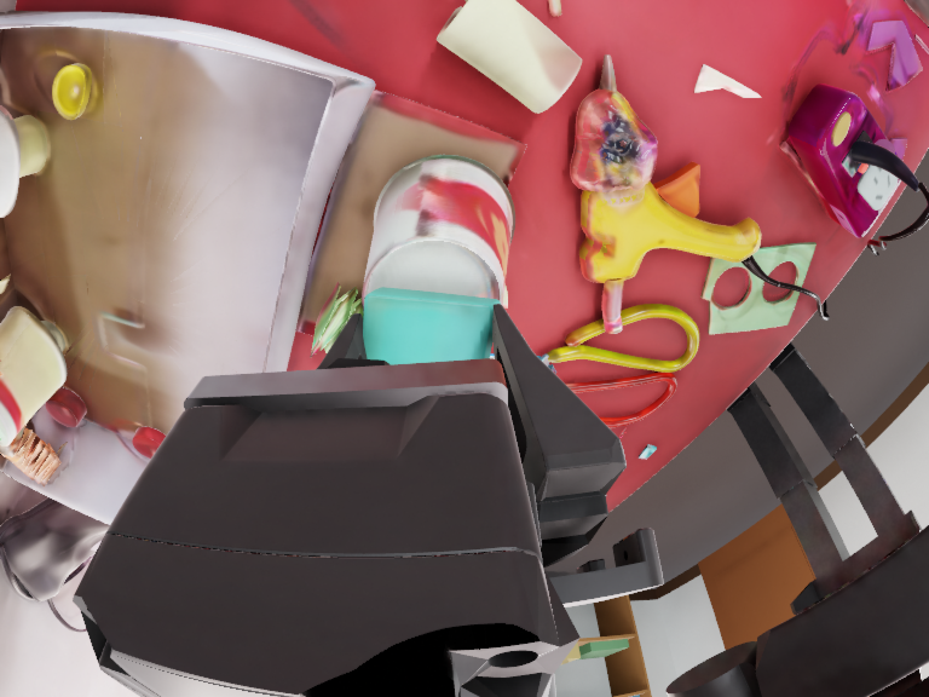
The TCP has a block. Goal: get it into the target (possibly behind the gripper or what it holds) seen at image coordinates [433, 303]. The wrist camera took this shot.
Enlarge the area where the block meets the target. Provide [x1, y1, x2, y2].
[300, 190, 550, 440]
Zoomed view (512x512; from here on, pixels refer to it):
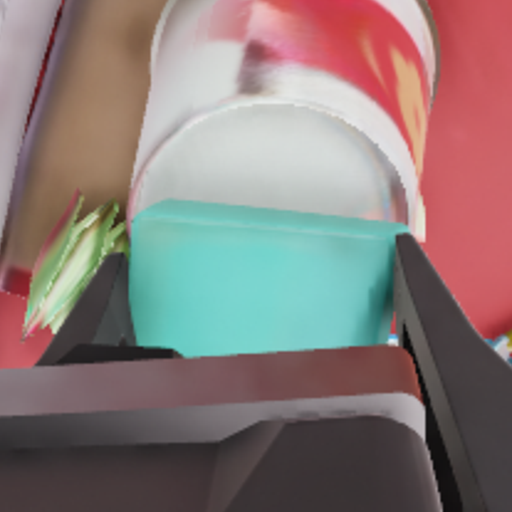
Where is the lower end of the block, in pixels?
[271, 305]
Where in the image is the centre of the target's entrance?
[272, 233]
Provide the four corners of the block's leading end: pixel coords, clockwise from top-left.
[153, 194], [412, 222], [375, 401], [145, 380]
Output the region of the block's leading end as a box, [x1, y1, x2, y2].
[145, 194, 412, 401]
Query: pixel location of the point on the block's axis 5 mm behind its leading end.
[270, 319]
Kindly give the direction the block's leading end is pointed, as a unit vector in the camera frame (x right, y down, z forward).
[-0.05, -0.53, 0.85]
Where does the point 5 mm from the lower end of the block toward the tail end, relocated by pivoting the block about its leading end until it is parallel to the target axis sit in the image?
[271, 322]
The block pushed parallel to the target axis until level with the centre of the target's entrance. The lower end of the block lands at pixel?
[271, 296]
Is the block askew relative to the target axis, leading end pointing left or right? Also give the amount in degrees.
0.9° right
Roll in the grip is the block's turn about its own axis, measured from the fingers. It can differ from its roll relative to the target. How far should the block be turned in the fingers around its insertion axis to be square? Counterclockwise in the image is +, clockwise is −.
10.8°
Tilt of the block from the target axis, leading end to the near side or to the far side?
Far side
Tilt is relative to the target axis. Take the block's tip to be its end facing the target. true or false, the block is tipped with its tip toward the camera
false
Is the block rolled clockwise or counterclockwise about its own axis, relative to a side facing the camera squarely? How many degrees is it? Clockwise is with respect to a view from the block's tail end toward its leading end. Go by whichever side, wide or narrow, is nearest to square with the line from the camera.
4.6° clockwise
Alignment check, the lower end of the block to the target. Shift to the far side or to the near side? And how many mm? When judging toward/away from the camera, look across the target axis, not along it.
14 mm to the near side
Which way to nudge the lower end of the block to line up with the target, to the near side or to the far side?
Near side
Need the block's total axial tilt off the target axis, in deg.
7.2
